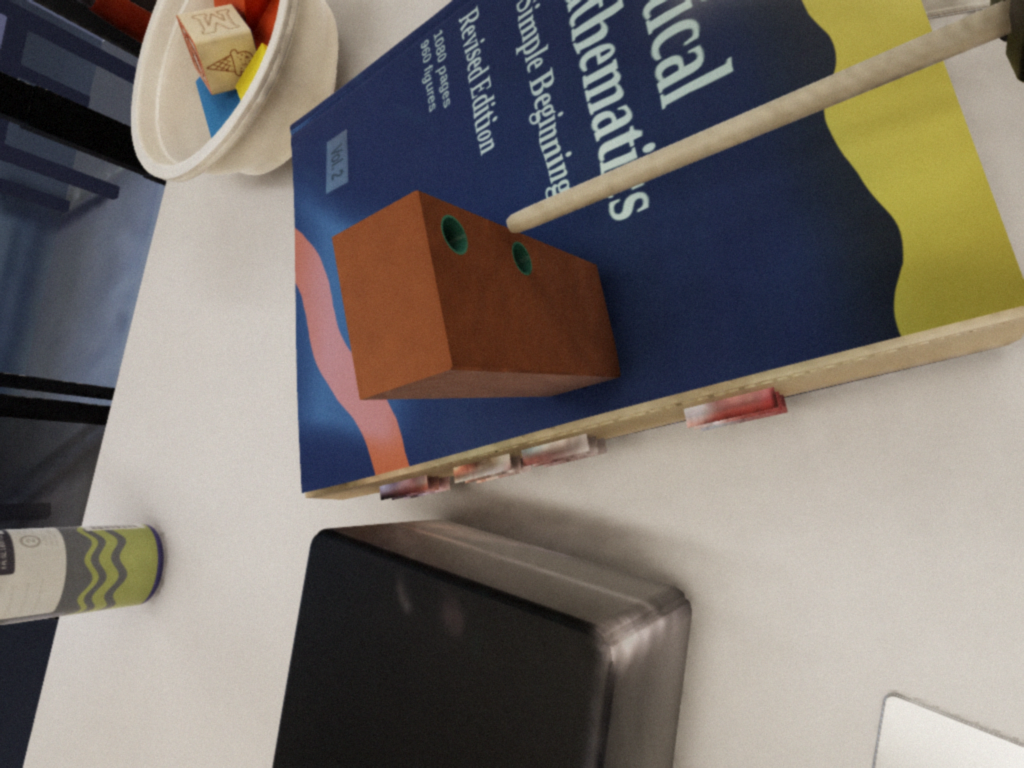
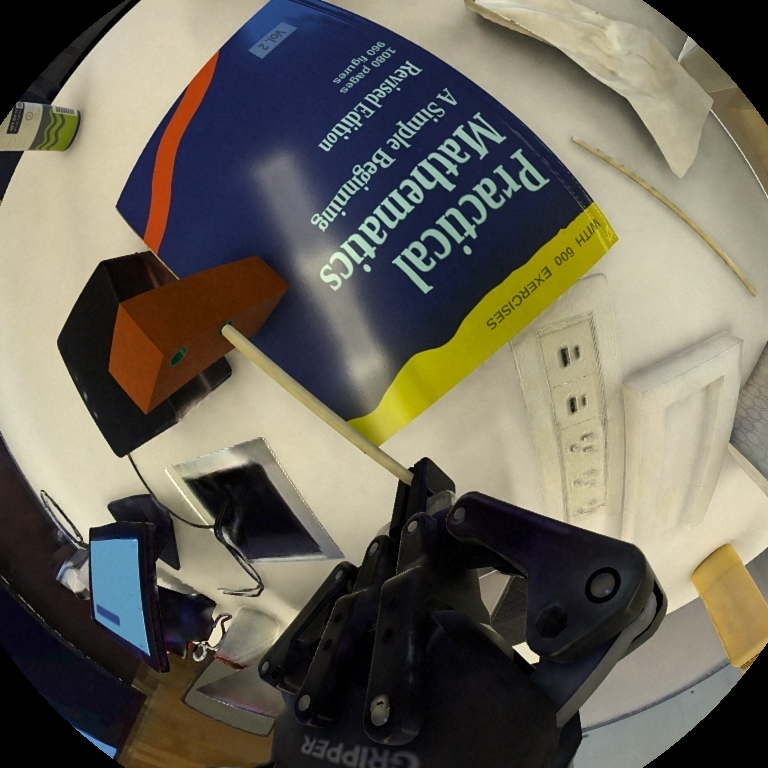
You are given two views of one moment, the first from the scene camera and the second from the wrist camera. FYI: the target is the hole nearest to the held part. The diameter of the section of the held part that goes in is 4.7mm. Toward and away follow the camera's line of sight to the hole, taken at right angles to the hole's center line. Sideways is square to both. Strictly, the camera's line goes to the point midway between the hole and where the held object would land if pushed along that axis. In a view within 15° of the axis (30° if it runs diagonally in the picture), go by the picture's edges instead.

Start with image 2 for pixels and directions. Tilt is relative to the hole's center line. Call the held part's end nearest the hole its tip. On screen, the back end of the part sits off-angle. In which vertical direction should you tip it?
Down
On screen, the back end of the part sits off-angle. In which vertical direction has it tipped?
Up
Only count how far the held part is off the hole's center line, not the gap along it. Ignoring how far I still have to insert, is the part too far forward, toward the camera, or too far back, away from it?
It's too far forward.
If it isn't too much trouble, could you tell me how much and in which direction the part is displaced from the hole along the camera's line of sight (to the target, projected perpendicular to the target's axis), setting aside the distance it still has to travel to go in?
8.7 mm toward the camera
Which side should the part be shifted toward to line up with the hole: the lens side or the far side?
the far side
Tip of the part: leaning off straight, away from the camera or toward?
Toward
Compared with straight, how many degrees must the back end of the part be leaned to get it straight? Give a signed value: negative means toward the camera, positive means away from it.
-3°
